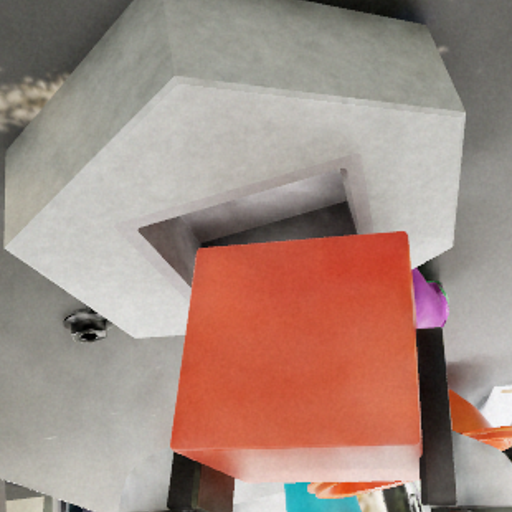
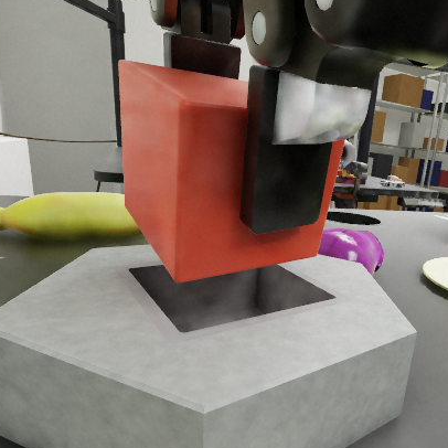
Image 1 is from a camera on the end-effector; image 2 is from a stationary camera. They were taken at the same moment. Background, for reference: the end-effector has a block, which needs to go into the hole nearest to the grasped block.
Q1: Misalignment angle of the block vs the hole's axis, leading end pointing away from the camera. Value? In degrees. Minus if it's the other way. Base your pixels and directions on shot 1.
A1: +1.3
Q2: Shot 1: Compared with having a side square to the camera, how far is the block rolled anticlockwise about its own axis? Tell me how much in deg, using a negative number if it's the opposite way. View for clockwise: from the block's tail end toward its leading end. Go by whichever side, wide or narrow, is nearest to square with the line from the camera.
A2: +11.9
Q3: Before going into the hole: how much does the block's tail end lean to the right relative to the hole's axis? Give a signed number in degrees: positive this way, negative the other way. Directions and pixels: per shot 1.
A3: -14.0
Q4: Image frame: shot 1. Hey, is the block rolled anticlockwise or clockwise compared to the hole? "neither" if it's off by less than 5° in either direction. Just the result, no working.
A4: neither
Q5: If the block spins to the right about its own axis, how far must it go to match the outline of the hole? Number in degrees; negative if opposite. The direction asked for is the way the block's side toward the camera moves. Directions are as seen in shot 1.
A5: +1.1
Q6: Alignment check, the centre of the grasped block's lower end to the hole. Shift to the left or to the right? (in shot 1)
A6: left
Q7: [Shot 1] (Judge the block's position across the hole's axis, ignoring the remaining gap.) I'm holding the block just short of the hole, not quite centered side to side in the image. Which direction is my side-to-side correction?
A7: Leftward.
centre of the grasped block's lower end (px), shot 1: [319, 285]
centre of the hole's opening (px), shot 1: [268, 249]
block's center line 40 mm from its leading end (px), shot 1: [315, 448]
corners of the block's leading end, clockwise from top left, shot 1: [195, 246], [407, 228], [416, 317], [256, 326]
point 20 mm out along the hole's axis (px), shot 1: [283, 317]
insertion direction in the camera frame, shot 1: [-0.24, -0.88, 0.42]
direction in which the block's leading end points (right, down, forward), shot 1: [0.01, -0.90, 0.44]
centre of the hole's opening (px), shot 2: [231, 283]
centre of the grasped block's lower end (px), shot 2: [221, 232]
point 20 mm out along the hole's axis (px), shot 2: [233, 221]
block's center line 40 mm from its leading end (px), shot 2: [234, 105]
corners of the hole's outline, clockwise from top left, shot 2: [127, 268], [259, 254], [337, 297], [180, 333]
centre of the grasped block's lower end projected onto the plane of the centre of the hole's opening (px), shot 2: [220, 272]
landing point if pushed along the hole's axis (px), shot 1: [307, 240]
